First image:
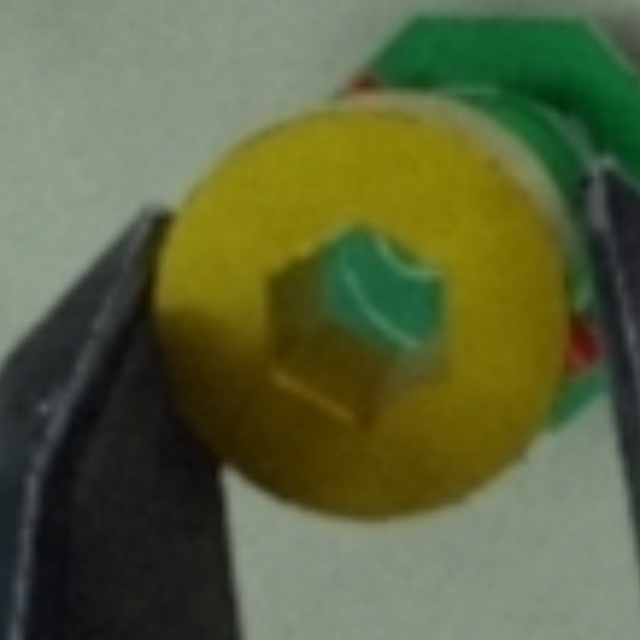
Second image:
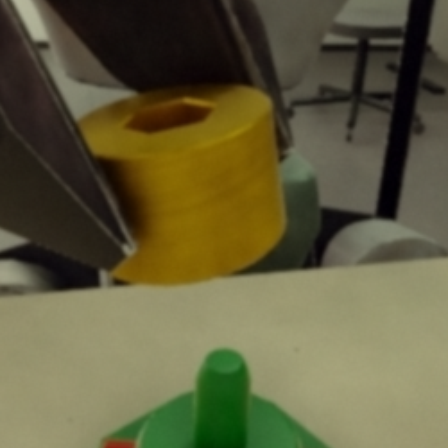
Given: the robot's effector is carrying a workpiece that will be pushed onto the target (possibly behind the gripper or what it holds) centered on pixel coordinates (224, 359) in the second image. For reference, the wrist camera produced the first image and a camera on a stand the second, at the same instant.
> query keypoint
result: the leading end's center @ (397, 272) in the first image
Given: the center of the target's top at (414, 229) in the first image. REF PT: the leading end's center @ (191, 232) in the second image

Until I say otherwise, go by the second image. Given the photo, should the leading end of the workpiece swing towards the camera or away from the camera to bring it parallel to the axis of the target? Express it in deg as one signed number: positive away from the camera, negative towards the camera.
-1
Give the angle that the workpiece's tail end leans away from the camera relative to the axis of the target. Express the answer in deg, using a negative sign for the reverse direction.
-1
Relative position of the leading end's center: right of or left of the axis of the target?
Left
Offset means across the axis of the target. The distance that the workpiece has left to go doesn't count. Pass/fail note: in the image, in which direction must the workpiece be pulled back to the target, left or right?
Right
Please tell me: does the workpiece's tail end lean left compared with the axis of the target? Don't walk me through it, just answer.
Yes
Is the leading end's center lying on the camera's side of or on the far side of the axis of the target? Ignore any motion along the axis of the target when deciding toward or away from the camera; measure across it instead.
Camera's side
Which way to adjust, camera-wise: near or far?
Far.
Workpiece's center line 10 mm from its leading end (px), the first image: (375, 300)
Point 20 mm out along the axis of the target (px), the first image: (341, 235)
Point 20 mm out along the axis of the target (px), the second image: (231, 247)
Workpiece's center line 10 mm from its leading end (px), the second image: (178, 165)
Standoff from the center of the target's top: 23.4 mm
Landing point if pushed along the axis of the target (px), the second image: (187, 368)
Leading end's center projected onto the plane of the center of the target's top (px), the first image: (474, 257)
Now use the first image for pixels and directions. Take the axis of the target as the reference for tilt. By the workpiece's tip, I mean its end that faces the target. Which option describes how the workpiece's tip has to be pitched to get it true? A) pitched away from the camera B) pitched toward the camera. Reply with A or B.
B
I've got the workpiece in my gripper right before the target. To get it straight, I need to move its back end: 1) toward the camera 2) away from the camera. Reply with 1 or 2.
2
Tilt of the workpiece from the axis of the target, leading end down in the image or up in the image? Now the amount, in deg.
9 deg up
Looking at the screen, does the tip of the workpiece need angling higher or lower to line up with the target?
Lower
